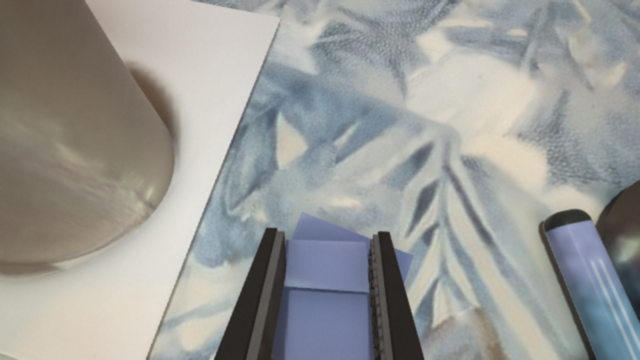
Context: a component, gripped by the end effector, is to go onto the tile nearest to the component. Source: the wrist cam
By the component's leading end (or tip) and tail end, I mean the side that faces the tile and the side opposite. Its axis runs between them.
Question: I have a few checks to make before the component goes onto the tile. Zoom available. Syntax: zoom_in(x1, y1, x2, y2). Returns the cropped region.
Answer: zoom_in(160, 60, 460, 360)
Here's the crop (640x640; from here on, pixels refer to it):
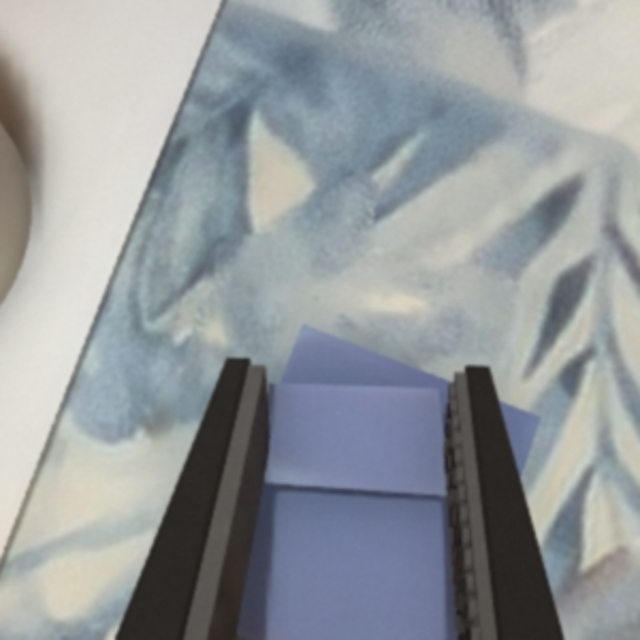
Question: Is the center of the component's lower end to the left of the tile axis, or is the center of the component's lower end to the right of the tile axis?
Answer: Left
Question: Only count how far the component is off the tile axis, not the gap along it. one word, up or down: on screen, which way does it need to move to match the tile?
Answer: down
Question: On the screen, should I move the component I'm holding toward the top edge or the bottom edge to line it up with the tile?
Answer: bottom
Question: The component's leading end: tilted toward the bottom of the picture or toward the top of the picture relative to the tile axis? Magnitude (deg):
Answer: Unclear from this view: probably between 23° up and 11° down. I'd look again from closer, or from another side.
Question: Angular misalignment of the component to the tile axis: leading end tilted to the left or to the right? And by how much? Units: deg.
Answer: Unclear from this view: probably between 23° left and 12° right. I'd look again from closer, or from another side.
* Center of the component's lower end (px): [358, 439]
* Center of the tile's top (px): [371, 507]
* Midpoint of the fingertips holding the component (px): [356, 409]
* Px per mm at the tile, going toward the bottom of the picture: 5.1
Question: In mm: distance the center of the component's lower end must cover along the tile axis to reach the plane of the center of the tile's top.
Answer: Can't tell exactly from nearly end-on: probably 1 to 19 mm. A side view would settle it.
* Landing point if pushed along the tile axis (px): [359, 446]
